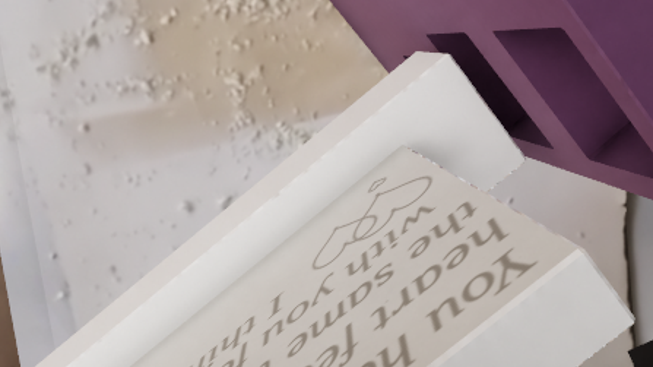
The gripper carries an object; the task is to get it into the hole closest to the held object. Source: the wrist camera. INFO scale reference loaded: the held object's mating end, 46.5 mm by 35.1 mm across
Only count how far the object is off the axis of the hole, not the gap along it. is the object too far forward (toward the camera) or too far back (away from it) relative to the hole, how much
too far back, 3 mm
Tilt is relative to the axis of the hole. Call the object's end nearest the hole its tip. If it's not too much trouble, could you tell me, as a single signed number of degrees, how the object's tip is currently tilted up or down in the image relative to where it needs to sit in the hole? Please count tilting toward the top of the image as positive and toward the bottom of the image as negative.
-2°
